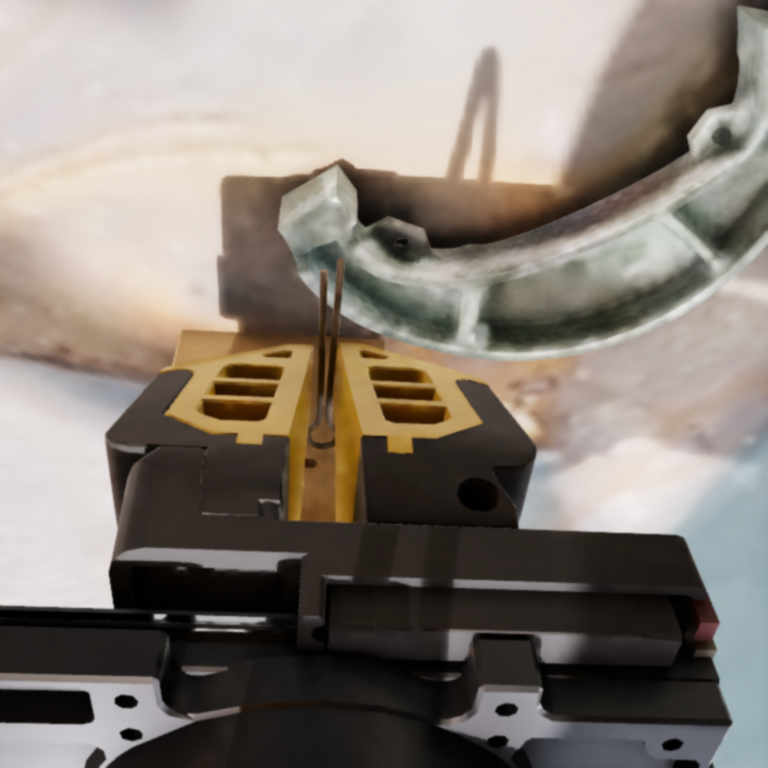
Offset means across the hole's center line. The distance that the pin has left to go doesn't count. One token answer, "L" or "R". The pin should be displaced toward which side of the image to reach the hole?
L

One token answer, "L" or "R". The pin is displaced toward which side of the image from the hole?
R

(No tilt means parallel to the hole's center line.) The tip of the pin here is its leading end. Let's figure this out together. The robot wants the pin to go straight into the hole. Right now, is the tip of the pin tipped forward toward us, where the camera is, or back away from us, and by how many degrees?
Forward toward us, 1.6 degrees.
